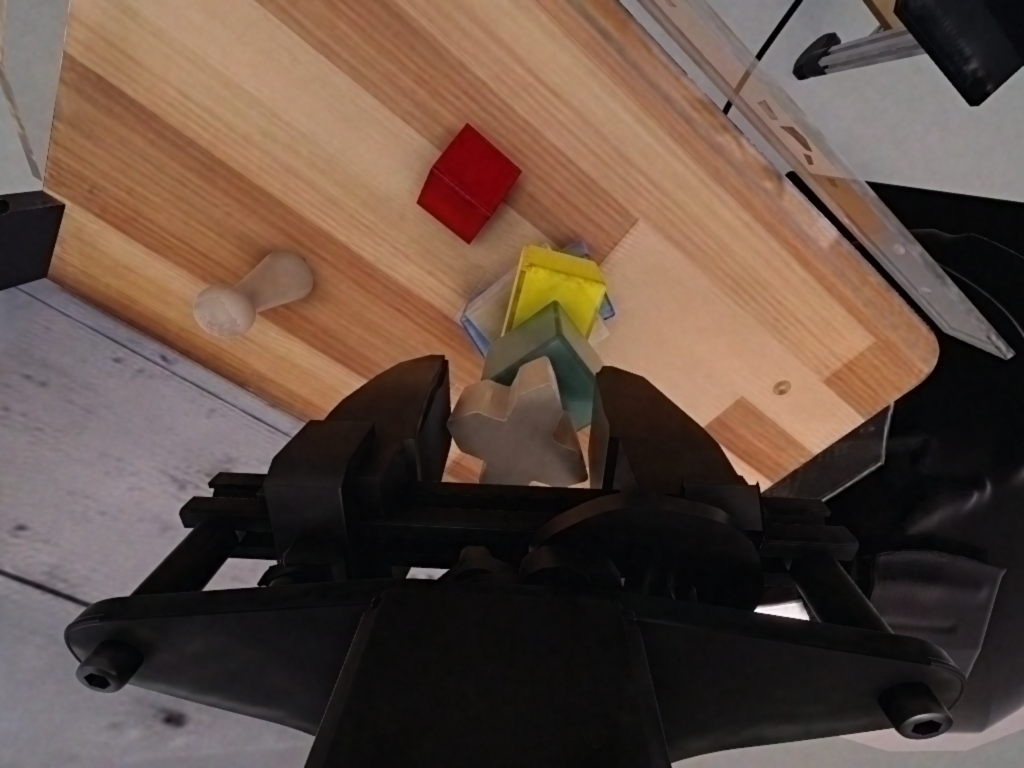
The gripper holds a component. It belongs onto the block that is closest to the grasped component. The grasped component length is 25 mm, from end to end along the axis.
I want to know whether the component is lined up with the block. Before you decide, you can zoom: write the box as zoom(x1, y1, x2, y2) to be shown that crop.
zoom(380, 320, 670, 610)
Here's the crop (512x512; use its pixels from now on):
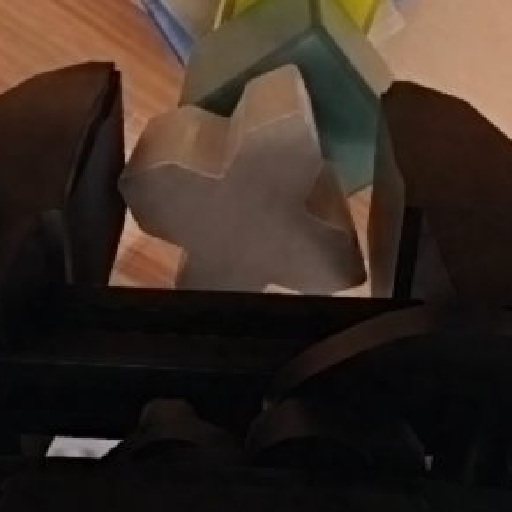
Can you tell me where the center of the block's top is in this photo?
(297, 142)
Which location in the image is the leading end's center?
(249, 162)
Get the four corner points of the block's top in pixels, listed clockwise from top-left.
(169, 125), (319, 24), (423, 159), (278, 241)
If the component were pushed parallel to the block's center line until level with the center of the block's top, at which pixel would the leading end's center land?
(250, 140)
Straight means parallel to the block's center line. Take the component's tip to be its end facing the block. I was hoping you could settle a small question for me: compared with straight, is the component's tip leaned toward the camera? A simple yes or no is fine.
No
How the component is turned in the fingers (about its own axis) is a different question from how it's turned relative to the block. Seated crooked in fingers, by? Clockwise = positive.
-24°
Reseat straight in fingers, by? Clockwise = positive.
+24°
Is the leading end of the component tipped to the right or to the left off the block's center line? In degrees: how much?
0°
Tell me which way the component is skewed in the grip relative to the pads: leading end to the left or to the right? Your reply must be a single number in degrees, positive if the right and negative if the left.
0
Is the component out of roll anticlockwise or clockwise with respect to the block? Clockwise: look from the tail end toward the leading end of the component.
Clockwise
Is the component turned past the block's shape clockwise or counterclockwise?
clockwise
